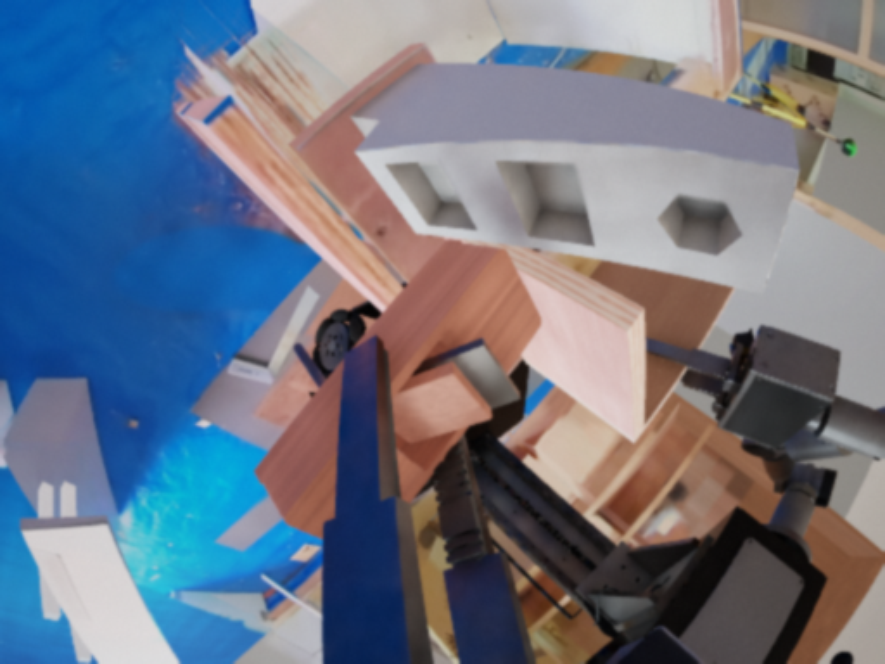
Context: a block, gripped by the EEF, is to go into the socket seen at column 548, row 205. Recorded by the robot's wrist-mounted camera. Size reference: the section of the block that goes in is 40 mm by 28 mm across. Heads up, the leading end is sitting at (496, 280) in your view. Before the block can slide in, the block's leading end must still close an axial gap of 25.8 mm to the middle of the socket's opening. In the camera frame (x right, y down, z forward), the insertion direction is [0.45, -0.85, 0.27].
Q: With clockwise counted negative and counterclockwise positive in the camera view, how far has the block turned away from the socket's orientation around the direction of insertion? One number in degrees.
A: +10°

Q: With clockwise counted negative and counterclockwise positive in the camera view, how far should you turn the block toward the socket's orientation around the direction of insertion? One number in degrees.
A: -10°

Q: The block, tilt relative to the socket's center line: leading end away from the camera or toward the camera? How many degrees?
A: 1° away

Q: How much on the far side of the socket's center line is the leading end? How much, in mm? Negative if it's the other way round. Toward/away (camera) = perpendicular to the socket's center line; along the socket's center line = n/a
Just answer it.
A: 21.9

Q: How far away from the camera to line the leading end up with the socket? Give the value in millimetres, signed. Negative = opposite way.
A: -21.9

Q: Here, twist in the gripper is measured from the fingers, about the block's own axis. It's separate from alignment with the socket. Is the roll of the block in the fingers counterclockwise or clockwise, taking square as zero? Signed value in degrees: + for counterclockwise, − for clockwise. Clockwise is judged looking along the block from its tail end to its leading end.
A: -2

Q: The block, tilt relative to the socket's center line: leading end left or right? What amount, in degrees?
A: 10° right

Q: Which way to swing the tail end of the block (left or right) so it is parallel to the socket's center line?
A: Right
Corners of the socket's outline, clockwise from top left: (494, 160), (574, 163), (595, 246), (528, 236)
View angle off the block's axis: 64°
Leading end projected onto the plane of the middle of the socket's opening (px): (521, 229)
